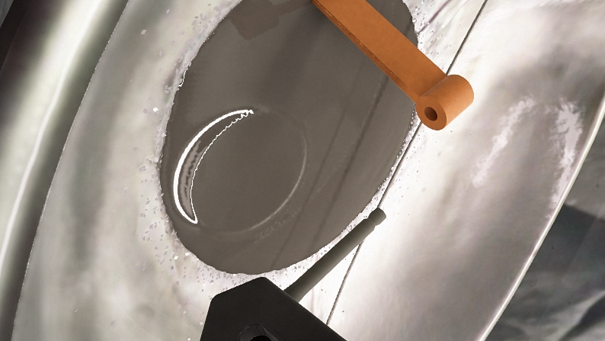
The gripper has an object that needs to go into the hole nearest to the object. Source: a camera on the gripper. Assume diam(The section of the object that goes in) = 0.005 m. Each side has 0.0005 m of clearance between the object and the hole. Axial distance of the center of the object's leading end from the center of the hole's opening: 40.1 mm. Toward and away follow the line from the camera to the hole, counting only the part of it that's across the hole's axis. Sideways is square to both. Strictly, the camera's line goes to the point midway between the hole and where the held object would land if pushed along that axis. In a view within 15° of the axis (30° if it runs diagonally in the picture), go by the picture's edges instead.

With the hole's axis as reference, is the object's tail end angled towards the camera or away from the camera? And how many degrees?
Towards, 0.7 degrees
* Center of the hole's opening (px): [430, 113]
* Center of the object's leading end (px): [380, 213]
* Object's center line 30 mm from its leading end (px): [314, 274]
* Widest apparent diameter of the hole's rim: 16 px
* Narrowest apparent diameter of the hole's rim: 11 px
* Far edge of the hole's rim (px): [427, 117]
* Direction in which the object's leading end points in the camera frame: [0.64, -0.56, 0.52]
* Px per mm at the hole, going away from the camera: 1.8
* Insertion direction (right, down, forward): [0.65, -0.57, 0.51]
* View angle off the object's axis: 62.5 degrees
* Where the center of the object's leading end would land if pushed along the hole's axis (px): [450, 148]
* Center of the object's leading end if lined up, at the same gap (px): [356, 175]
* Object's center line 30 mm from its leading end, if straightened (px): [314, 275]
